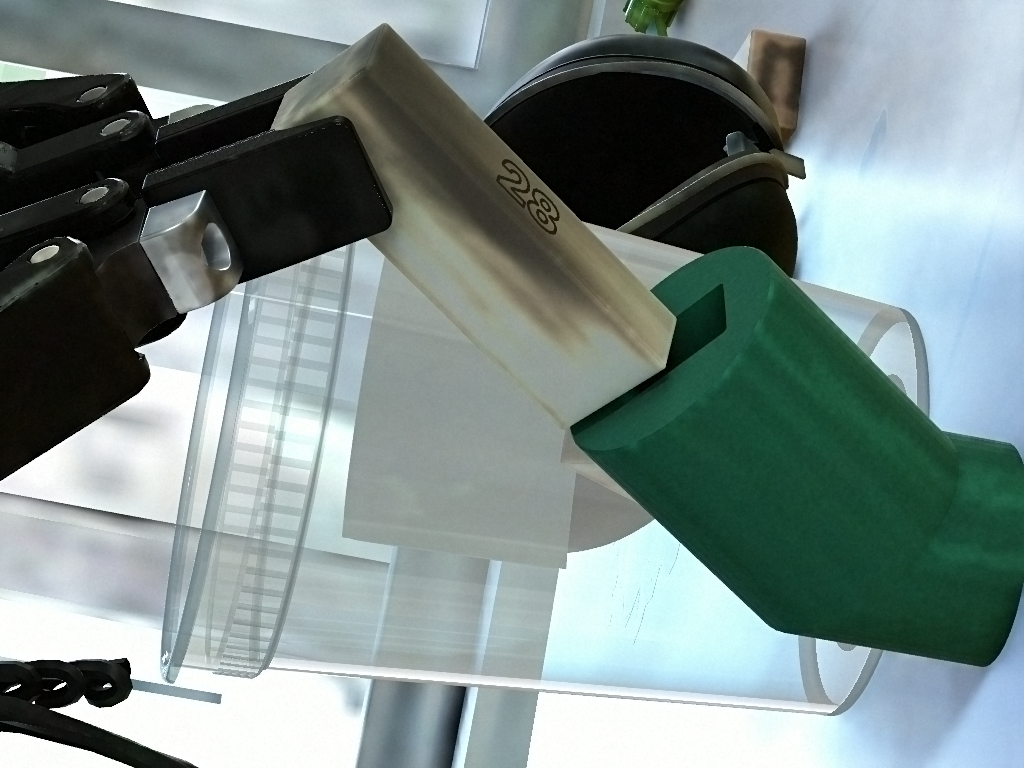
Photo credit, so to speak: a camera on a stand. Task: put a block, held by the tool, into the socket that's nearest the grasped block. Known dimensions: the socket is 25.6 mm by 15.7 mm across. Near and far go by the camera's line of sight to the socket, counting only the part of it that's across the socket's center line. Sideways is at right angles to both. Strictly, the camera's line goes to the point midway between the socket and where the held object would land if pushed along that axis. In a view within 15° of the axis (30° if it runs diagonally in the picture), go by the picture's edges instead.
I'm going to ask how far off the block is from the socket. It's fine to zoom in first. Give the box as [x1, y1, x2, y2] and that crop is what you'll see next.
[210, 0, 810, 600]
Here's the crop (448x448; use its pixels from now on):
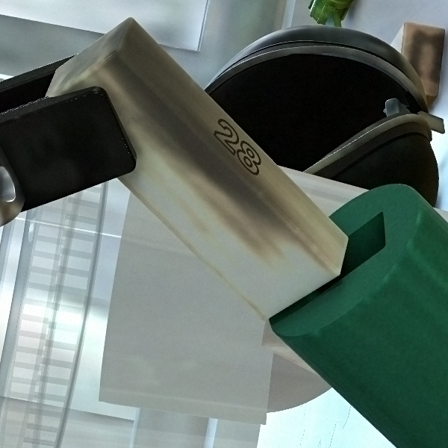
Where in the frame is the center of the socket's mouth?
[342, 259]
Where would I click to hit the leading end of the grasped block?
[306, 280]
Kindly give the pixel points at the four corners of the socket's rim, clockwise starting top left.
[300, 271], [383, 210], [386, 246], [301, 308]
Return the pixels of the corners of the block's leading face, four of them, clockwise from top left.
[273, 285], [350, 237], [341, 275], [262, 323]
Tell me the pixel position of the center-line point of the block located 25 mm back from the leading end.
[235, 209]
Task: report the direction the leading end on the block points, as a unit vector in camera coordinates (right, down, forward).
[0.67, 0.66, 0.36]
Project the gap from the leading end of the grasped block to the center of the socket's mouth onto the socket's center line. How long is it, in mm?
2 mm
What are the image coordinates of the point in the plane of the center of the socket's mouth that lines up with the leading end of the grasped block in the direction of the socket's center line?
[311, 285]
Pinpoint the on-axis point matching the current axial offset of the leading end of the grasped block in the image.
[337, 254]
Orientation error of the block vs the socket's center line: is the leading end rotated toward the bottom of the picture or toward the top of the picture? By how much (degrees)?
Down, 1 degree
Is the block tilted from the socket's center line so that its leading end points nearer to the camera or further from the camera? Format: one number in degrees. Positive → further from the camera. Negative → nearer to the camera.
-3
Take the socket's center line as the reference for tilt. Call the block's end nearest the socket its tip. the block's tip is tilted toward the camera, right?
yes
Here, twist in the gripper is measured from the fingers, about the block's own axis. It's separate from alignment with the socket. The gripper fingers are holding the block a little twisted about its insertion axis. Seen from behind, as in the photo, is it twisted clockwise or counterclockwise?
Clockwise
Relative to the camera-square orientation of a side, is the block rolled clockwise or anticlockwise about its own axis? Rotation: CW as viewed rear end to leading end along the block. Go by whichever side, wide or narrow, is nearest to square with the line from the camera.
Clockwise
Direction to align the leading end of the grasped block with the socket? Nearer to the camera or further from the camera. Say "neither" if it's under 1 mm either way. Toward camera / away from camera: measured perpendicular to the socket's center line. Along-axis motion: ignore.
Nearer
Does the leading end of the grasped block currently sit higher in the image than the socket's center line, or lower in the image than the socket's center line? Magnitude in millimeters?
Lower, 9 mm
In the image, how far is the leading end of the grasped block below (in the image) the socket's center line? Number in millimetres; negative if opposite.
+9
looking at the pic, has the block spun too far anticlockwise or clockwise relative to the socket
clockwise
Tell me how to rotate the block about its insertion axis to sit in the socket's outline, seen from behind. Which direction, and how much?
Counterclockwise, 11 degrees
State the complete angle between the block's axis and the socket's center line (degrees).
3 degrees
